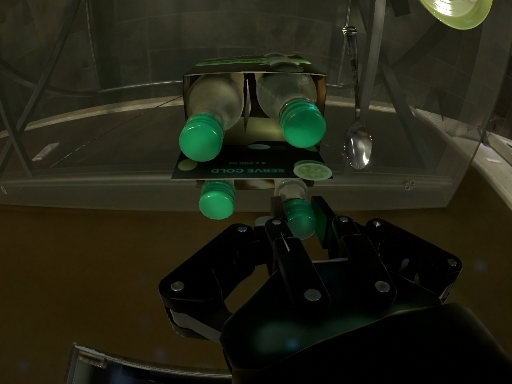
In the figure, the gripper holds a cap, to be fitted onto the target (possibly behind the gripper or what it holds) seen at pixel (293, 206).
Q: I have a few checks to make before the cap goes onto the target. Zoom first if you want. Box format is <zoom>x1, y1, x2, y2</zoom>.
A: <zoom>260, 160, 360, 260</zoom>
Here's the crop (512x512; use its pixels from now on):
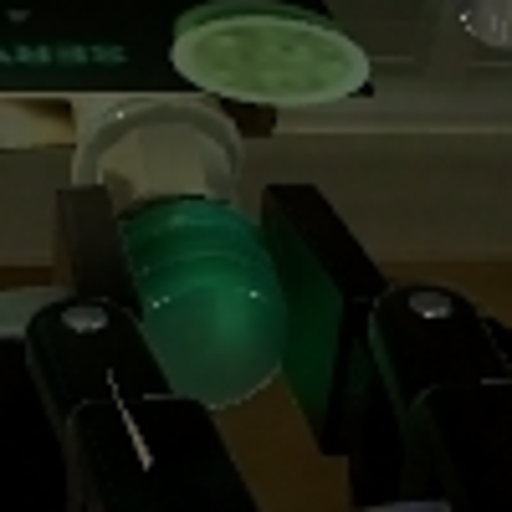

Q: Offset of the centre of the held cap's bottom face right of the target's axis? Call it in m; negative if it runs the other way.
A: 0.0002

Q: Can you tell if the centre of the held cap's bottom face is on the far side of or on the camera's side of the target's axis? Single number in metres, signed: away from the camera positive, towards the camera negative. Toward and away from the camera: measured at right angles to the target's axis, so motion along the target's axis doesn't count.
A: 0.0044
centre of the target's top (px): [173, 238]
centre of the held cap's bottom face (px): [181, 268]
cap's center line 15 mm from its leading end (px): [198, 343]
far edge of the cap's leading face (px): [194, 328]
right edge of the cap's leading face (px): [268, 247]
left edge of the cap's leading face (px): [94, 287]
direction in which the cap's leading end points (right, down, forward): [-0.03, -0.60, 0.80]
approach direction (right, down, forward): [-0.03, -0.65, 0.76]
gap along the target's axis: 0.0018 m
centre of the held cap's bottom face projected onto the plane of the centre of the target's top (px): [179, 259]
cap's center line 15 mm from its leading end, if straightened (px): [198, 348]
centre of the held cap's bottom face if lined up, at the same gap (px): [175, 247]
